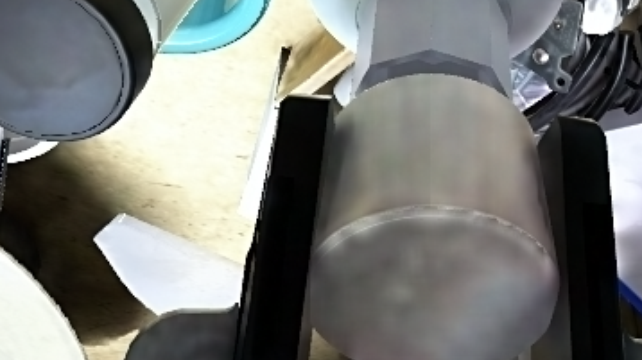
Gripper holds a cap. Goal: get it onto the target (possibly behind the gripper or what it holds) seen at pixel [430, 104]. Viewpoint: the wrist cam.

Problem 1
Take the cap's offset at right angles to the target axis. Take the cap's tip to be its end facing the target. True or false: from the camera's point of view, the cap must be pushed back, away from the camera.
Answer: True
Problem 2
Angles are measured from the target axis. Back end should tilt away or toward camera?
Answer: away
